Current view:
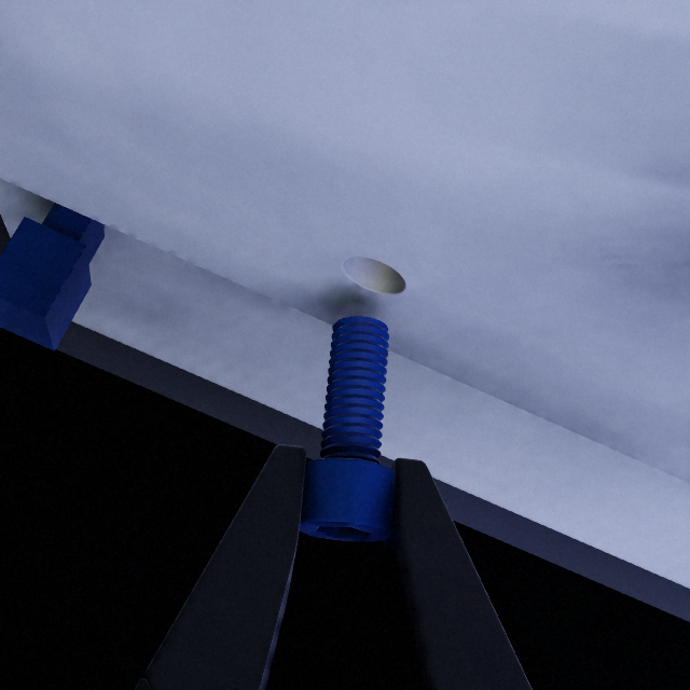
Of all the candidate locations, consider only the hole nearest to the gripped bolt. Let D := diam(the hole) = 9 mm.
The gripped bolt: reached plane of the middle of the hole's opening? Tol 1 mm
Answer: no
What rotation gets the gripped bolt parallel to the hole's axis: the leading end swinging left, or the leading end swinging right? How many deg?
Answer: right, 15°
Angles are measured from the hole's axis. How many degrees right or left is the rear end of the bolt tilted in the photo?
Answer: 15° right.
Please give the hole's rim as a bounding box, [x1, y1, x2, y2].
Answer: [343, 257, 404, 294]
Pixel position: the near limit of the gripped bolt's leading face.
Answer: (365, 316)
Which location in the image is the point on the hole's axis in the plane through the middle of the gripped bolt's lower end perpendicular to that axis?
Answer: (358, 313)
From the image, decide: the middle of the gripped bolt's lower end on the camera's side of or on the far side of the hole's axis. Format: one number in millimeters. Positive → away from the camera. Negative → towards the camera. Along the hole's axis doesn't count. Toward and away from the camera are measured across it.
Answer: 4.4
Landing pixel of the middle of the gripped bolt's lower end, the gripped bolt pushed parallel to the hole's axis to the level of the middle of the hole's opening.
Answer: (375, 292)
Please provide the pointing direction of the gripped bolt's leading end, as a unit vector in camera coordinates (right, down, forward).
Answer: [0.09, -0.91, 0.39]
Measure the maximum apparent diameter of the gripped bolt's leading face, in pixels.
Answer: 58 px
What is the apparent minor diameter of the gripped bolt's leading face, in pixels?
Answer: 24 px
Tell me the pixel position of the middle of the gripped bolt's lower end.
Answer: (361, 328)
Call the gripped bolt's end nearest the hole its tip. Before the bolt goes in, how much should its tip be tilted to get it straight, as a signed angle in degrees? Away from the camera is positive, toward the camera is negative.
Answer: -3°
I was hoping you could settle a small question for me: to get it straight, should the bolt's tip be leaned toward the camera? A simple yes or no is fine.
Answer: Yes
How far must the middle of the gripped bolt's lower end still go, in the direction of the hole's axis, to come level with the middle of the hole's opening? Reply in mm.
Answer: 6.0 mm
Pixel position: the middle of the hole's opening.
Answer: (373, 276)
